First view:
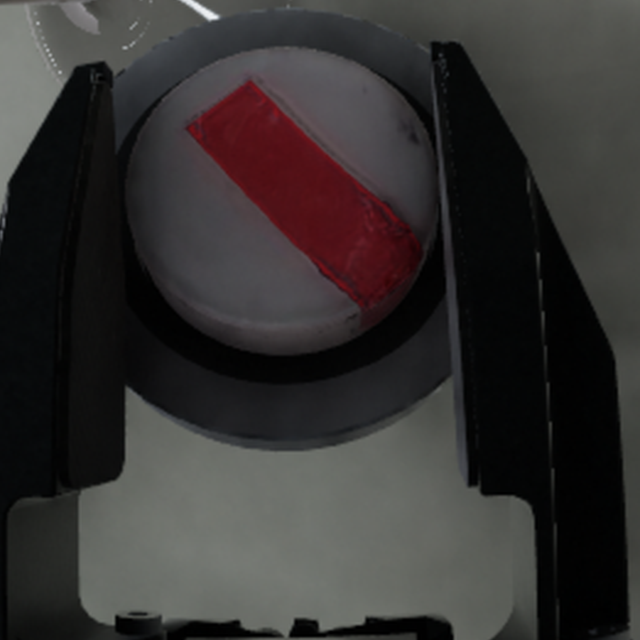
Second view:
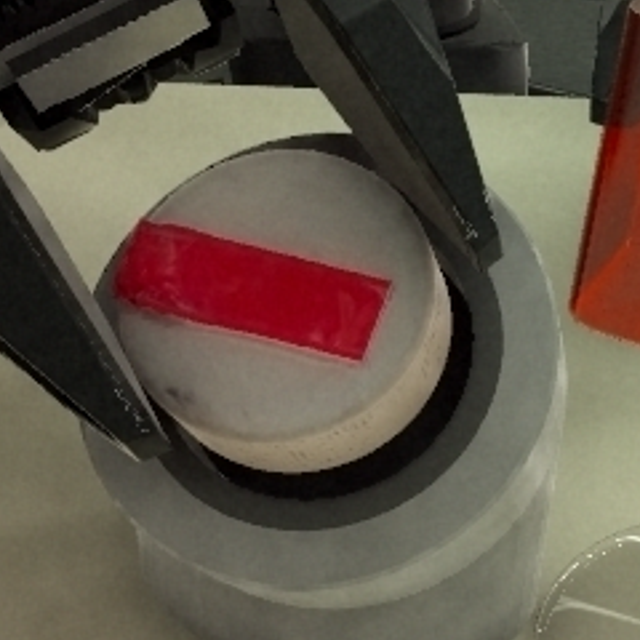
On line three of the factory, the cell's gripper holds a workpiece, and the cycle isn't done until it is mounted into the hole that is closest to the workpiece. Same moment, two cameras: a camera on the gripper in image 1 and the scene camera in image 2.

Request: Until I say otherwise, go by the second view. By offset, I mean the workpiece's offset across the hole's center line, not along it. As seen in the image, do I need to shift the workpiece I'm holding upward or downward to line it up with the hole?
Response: downward
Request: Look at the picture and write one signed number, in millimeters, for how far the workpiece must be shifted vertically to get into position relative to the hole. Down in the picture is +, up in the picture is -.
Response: +1.5 mm
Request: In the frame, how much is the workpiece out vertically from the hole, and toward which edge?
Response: 1.5 mm, toward the top edge
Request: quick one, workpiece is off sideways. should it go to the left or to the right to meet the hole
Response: to the right
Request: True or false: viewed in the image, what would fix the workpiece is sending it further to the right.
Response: True
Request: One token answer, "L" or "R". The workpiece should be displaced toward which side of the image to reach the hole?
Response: R
